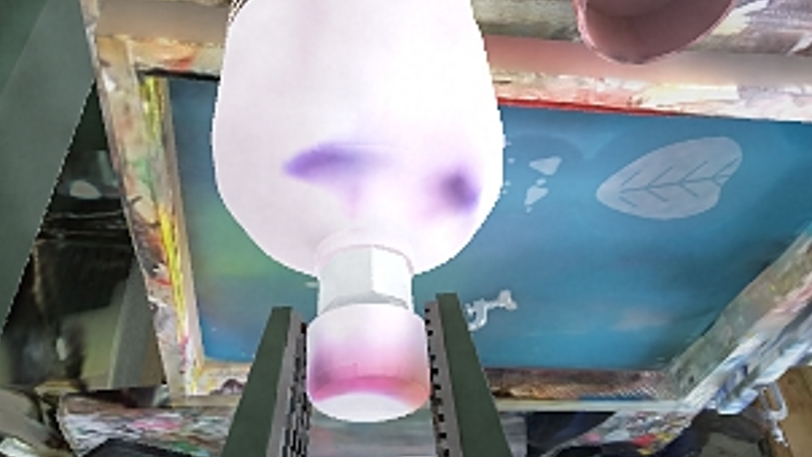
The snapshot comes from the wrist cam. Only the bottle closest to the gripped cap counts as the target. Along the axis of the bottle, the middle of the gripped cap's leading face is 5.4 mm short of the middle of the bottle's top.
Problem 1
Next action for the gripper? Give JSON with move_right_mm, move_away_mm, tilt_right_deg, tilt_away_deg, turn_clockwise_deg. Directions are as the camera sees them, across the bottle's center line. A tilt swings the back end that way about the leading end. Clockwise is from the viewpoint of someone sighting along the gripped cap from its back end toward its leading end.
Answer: {"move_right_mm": -0.2, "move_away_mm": 1.6, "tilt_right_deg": -1, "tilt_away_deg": 0, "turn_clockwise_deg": 0}
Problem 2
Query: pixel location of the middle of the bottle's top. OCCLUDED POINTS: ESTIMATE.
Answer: (366, 316)
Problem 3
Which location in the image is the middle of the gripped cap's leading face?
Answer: (367, 333)
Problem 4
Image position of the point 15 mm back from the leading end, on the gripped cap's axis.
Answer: (369, 396)
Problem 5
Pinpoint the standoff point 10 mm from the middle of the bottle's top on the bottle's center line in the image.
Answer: (367, 355)
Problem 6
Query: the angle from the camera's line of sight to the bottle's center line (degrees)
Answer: 60°
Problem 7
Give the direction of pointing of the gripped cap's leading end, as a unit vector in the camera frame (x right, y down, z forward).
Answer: [-0.08, -0.74, 0.66]
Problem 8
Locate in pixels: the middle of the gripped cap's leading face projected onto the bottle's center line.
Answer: (366, 337)
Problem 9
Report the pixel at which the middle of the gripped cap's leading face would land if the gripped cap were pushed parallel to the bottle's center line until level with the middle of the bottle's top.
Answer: (367, 312)
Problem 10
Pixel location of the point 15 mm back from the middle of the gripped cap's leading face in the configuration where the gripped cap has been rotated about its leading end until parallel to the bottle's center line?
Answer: (368, 396)
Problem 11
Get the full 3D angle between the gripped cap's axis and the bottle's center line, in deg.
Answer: 1°
